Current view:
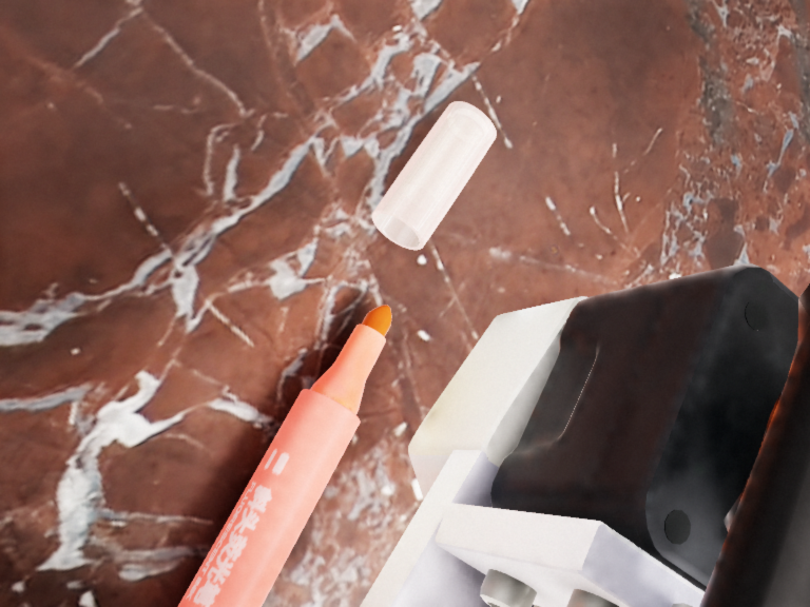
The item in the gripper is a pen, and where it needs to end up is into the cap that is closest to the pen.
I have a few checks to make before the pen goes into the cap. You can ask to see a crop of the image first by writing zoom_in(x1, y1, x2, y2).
zoom_in(260, 180, 510, 430)
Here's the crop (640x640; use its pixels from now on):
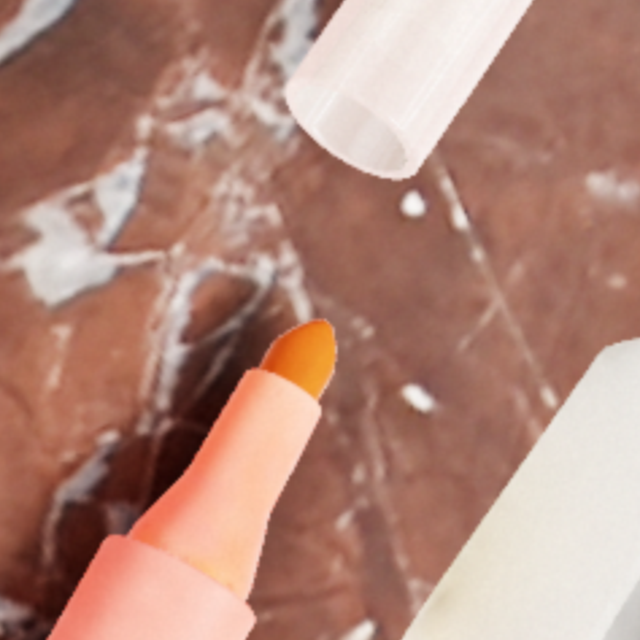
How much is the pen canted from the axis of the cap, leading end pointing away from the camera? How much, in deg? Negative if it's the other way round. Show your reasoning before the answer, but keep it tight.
If it were straight, the pen would be seen about 71° from end-on
It's seen about 72° from end-on
Its back end leans 72 - 71 = 1° away from the camera, so its leading end points toward the camera
Answer: -1
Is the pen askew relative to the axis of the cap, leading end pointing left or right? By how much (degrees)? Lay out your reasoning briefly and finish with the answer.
Leading end at x=320, y=326
30 mm back along its center line: x=159, y=616
If it were straight, that would be at x=138, y=602
The difference has a component of 25.7 px right
At about 11.67 px/mm, that's 25.7 / 11.67 = 2.2 mm
Its back end leans asin(2.2 / 30) = 4° that way, so its leading end points left
Answer: left, 4°
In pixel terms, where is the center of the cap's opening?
x=350, y=129
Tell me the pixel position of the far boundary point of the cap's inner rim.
x=337, y=150
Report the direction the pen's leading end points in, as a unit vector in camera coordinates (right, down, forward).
[0.45, -0.83, 0.33]
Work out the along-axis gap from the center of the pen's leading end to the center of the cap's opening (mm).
16.8 mm
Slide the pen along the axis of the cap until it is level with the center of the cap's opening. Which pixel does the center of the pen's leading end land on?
x=415, y=182
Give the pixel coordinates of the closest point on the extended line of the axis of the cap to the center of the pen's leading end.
x=253, y=272
